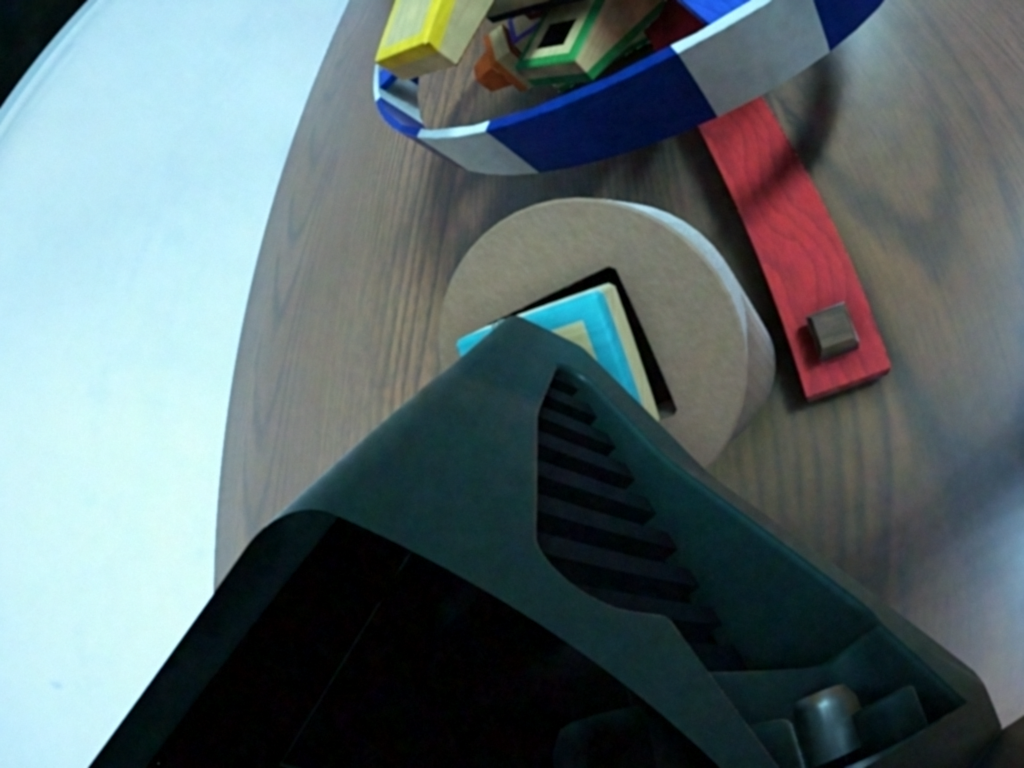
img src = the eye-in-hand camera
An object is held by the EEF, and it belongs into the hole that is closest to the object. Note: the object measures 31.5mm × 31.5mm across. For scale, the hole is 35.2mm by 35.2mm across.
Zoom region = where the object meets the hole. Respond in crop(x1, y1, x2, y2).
crop(410, 140, 780, 510)
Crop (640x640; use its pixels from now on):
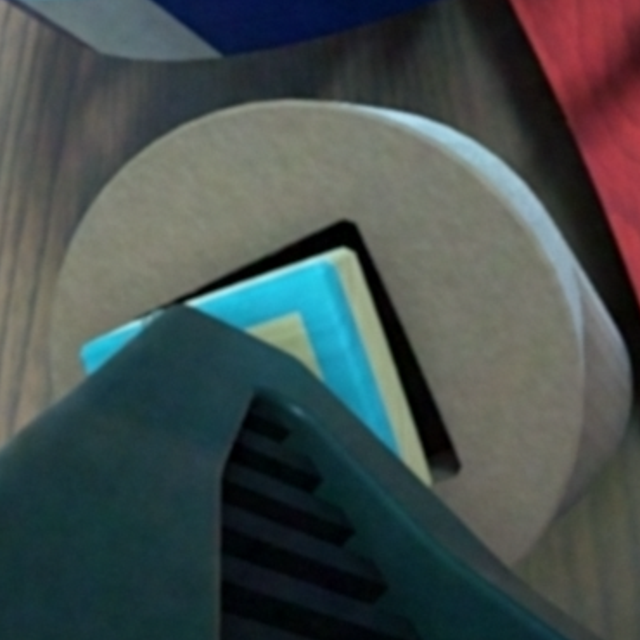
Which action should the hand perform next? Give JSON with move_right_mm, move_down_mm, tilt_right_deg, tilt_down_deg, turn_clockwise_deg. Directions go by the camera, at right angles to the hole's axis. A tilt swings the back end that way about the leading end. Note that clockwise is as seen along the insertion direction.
{"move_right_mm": 0.1, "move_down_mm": 0.1, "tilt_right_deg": -2, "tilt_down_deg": 0, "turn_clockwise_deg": -5}
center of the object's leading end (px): (280, 400)
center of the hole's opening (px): (289, 394)
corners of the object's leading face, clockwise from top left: (132, 321), (353, 243), (435, 486), (216, 535)
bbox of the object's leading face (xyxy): [132, 243, 435, 535]
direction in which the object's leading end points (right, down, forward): [0.40, -0.31, 0.86]
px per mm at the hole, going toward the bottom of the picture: 7.3
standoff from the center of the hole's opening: 3.6 mm
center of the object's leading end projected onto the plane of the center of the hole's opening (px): (289, 393)
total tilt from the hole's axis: 2 degrees
